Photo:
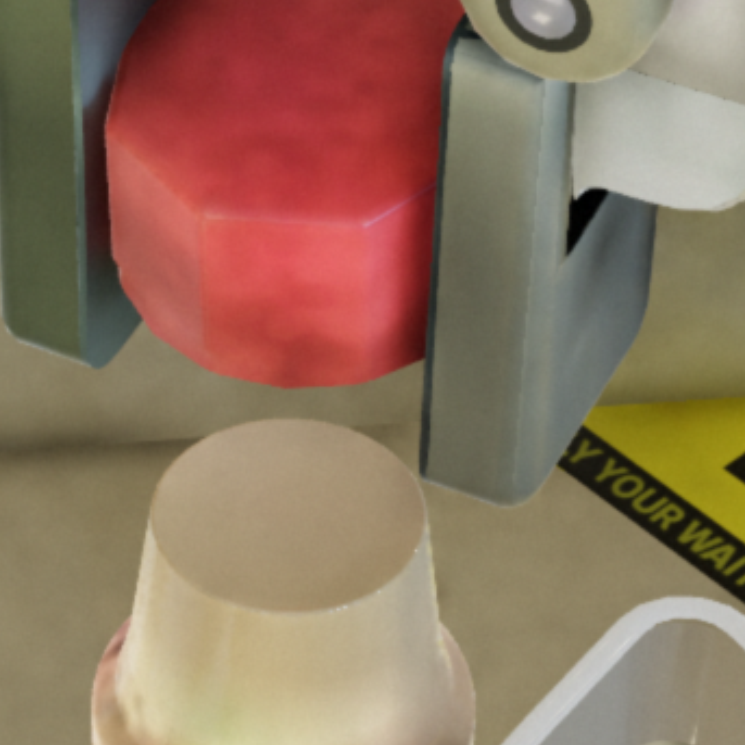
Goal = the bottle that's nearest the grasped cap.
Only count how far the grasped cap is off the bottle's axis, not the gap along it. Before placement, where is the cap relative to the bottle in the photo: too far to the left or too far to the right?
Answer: It's too far to the right.
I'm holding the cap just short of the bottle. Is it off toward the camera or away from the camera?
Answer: It's off away from the camera.
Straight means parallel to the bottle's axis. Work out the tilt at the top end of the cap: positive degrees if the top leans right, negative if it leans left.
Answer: -2°
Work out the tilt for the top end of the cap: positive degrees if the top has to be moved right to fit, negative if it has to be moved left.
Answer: +2°
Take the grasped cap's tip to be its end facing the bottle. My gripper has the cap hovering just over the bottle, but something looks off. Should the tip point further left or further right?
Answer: Further left.
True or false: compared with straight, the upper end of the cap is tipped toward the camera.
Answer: True
